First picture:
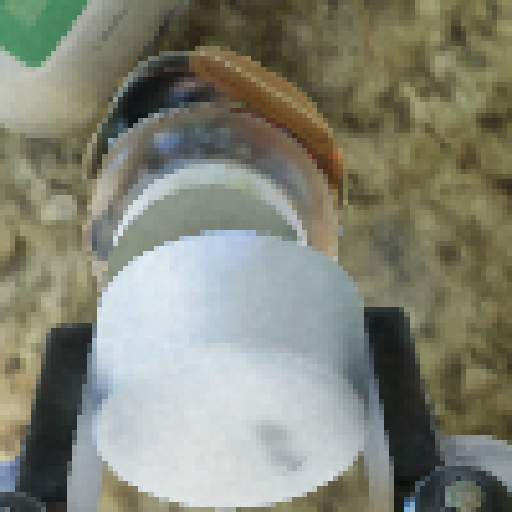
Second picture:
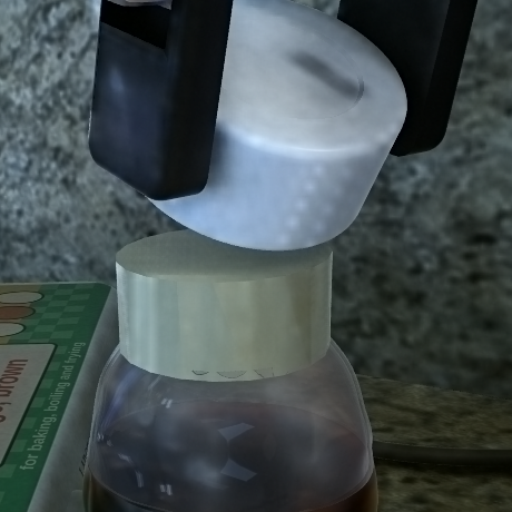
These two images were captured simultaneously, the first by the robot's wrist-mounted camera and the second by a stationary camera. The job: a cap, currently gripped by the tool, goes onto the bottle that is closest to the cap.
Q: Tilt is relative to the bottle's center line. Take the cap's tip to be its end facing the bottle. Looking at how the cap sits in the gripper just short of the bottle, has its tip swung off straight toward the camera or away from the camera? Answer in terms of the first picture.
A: Its tip has swung 34° toward the camera.
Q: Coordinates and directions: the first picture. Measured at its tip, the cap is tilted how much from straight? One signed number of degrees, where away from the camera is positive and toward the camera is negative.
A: -34°
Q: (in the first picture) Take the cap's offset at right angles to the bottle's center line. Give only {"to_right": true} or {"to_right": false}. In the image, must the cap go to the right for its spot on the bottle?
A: {"to_right": false}
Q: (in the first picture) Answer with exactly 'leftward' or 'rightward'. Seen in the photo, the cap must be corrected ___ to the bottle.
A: leftward
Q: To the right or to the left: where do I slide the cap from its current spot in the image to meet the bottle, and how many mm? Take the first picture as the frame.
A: To the left, 4 mm
